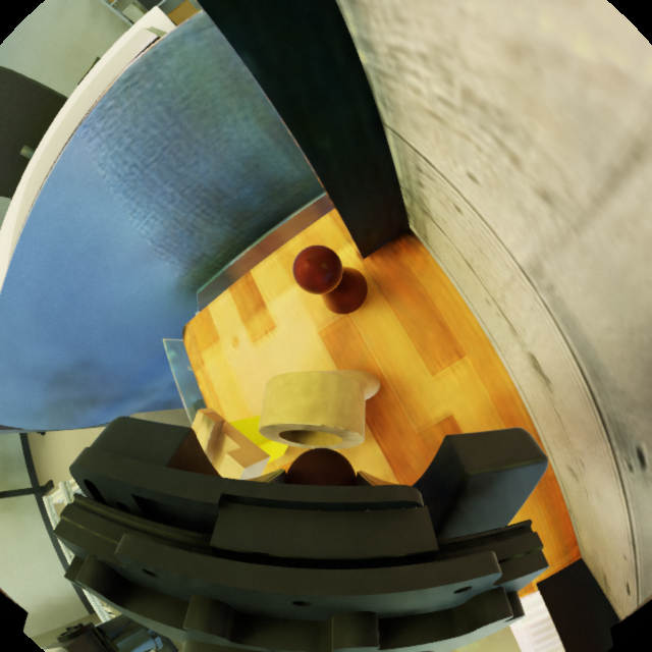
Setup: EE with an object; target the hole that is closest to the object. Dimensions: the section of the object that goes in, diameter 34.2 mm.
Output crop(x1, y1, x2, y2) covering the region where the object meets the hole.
crop(230, 380, 390, 540)
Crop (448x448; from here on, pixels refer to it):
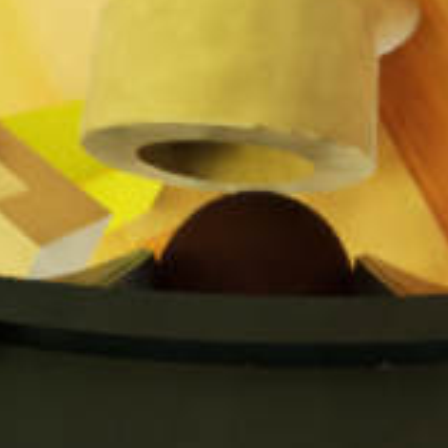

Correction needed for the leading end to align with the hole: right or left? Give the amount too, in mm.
8 mm left

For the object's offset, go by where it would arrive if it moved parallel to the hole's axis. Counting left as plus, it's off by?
-8 mm

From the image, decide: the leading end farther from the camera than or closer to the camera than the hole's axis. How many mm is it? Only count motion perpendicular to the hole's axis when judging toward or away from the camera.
Unclear from this view: probably between 9 mm closer and 3 mm farther. A closer look or another angle would help.

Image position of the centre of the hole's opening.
(225, 164)

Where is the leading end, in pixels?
(263, 191)

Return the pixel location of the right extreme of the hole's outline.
(315, 171)

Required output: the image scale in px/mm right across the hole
4.9

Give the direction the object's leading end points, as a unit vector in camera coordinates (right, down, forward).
[0.08, -0.82, 0.57]

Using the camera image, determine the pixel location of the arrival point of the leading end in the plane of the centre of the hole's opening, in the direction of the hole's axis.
(265, 163)

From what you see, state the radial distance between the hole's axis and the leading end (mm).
9
